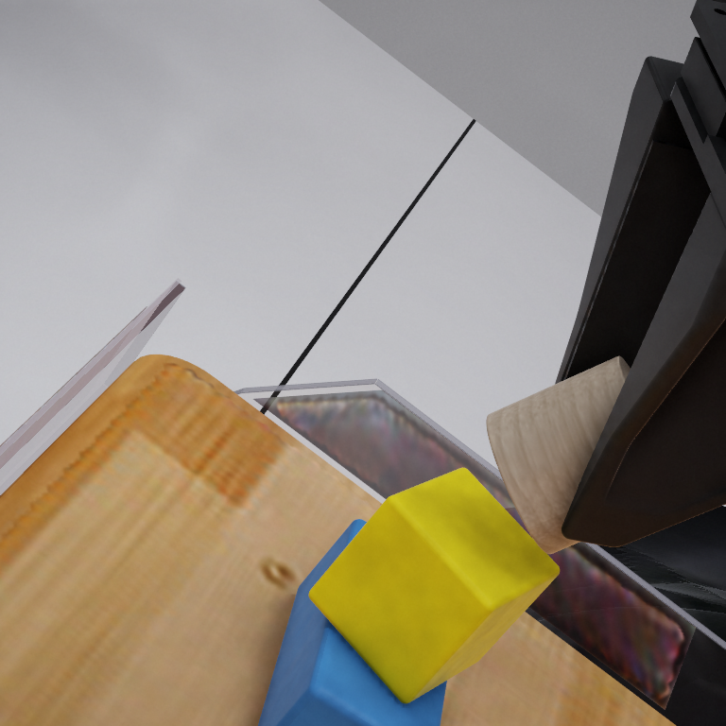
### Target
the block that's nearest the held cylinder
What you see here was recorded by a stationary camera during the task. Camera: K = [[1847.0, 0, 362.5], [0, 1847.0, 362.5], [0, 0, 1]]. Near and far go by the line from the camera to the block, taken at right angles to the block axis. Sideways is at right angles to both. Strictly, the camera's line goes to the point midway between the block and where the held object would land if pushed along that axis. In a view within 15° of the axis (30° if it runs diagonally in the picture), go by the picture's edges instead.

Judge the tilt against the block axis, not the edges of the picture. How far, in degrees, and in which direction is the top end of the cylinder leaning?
25° to the right
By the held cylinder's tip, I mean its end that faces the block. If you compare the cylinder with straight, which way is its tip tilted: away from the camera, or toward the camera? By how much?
Toward the camera, 16 degrees
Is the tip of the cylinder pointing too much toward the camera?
Yes
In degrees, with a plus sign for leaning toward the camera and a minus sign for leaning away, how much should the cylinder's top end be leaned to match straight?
+16°
